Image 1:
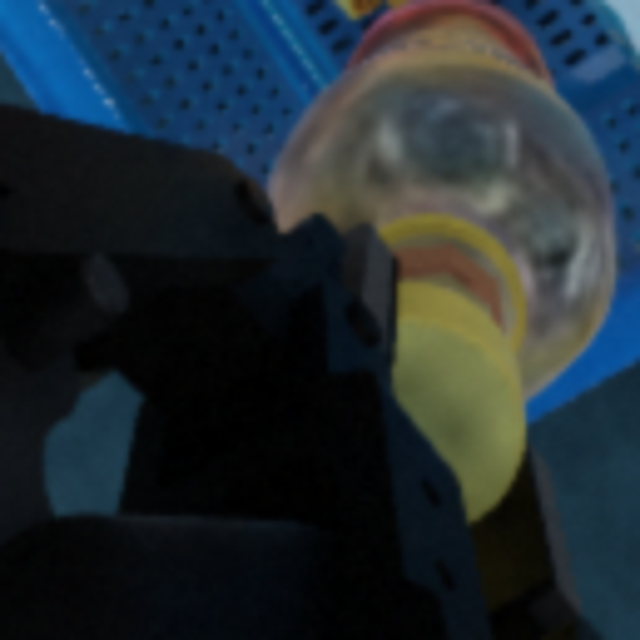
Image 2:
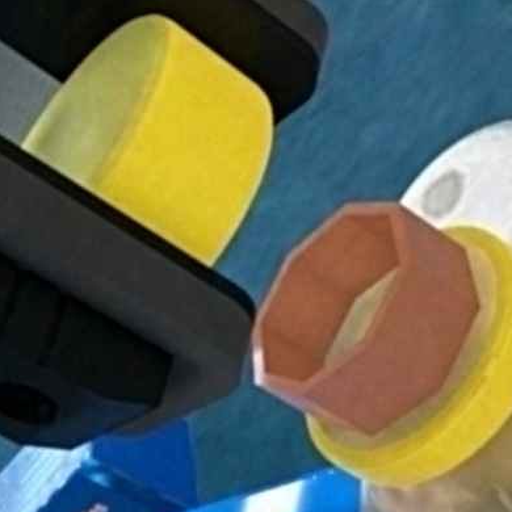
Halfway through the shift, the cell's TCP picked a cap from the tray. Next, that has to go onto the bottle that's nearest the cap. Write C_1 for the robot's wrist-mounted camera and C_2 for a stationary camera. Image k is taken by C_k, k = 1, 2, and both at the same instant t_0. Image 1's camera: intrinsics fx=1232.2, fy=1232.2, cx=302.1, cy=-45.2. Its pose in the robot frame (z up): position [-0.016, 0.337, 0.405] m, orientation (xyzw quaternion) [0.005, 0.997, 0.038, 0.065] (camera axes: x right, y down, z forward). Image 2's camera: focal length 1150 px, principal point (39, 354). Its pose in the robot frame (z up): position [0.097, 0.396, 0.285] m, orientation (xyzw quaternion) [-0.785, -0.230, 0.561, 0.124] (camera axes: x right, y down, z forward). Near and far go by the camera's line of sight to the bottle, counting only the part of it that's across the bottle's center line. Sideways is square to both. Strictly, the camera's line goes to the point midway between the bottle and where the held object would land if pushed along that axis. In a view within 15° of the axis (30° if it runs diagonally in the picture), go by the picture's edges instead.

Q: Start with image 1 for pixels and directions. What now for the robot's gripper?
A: Move the cap 2.2 mm right and 1.6 mm farther from the camera. Then push it straight on.
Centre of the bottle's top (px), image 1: (430, 339)
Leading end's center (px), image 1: (411, 382)
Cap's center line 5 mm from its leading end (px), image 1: (410, 399)
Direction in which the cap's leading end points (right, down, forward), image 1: [0.13, -0.11, 0.99]
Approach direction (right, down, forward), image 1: [0.13, -0.08, 0.99]
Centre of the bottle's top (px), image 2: (324, 295)
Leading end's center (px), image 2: (174, 218)
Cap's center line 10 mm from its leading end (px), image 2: (94, 163)
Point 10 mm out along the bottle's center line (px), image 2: (252, 249)
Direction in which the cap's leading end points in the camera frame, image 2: [0.81, 0.48, 0.34]
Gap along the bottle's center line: 20.1 mm
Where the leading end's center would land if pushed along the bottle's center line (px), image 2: (325, 313)
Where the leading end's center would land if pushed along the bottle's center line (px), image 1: (417, 327)

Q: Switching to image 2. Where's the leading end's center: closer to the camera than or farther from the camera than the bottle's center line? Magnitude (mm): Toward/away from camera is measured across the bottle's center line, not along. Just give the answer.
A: 2.2 mm closer

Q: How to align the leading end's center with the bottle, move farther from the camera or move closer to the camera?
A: Farther
